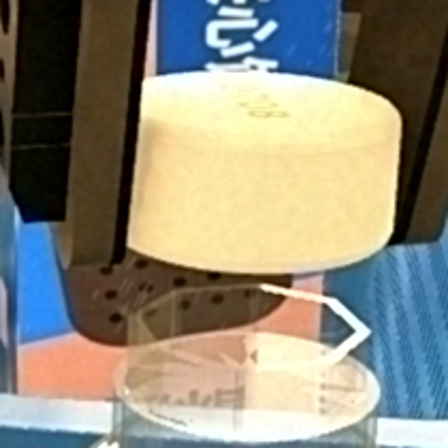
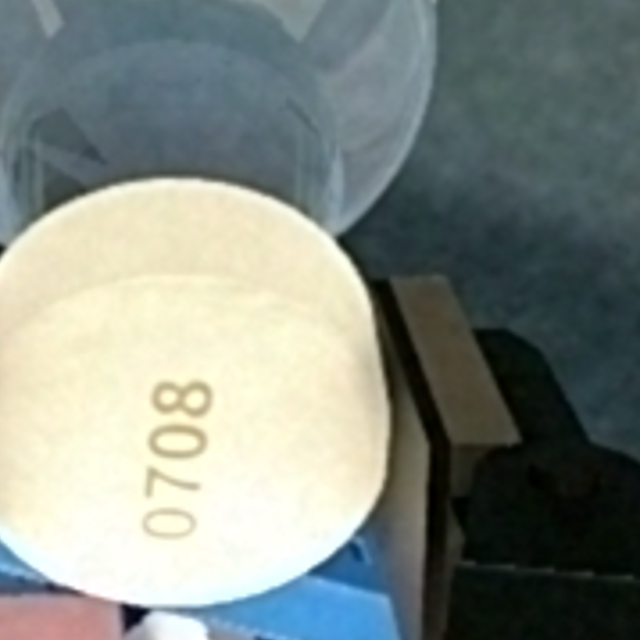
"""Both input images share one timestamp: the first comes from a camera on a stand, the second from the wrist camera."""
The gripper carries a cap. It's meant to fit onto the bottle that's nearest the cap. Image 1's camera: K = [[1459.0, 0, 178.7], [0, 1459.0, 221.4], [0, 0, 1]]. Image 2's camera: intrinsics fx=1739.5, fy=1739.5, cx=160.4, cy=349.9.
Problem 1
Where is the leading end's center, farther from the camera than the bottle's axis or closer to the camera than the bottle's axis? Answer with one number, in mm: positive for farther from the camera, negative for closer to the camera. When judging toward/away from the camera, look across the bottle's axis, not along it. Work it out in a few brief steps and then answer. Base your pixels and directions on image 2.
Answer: Image 2: leading end at (172, 339), bottle at (171, 241)
Image 1: leading end at (247, 229), bottle at (248, 324)
Let g be the gap along the axis, d the offset away from image 2's camera, and s the offset to the right in image 2
s ≈ -0.2 mm
In image 2 it looks 8.8 mm out along the axis: 0.58 g + 0.81 d = 8.8
In image 1 it looks 11.9 mm out along the axis: 0.93 g + 0.34 d - 0.13 s = 11.9
Solving: g = 11.9 mm, d = 2.3 mm
=> +2.3
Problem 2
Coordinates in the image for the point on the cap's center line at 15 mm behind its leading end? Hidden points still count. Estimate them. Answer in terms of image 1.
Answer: (252, 112)
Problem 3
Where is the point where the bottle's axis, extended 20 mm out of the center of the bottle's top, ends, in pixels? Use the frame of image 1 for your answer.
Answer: (255, 171)
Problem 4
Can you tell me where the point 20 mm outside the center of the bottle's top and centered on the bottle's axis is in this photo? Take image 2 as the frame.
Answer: (175, 377)
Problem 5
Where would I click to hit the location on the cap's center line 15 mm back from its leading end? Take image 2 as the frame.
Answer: (175, 451)
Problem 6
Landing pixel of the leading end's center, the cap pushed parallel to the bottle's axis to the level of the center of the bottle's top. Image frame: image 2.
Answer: (170, 261)
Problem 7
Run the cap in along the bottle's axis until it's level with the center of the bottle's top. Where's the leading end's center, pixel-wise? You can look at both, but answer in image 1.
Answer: (243, 317)
